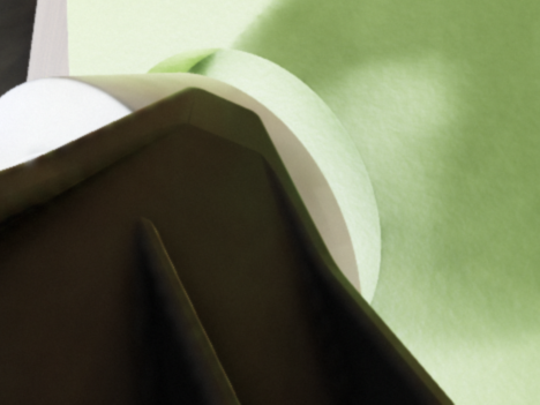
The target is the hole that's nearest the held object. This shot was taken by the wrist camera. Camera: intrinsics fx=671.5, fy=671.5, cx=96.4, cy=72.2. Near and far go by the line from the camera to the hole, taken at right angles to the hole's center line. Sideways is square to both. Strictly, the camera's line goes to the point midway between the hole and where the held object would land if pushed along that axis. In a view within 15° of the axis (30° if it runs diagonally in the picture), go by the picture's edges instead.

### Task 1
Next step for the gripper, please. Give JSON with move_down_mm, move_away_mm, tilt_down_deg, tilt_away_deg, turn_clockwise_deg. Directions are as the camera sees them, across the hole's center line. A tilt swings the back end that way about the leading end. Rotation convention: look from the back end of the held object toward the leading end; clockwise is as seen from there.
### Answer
{"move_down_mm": -6.1, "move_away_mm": 6.1, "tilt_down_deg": 4, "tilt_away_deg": 0, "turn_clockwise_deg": 0}
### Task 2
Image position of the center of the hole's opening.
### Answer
x=219, y=208
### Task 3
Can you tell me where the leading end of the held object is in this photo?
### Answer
x=182, y=260
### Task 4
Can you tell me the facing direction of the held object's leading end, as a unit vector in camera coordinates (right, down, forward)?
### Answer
[0.75, -0.02, 0.66]
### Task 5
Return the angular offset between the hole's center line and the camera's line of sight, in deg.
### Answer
39.4°
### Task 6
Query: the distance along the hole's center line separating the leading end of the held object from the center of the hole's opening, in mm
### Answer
23 mm
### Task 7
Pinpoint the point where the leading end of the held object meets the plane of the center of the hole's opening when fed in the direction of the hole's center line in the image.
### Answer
x=254, y=228
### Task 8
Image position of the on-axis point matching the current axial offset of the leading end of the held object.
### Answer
x=146, y=237
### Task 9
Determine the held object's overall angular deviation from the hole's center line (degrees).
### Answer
4.5°
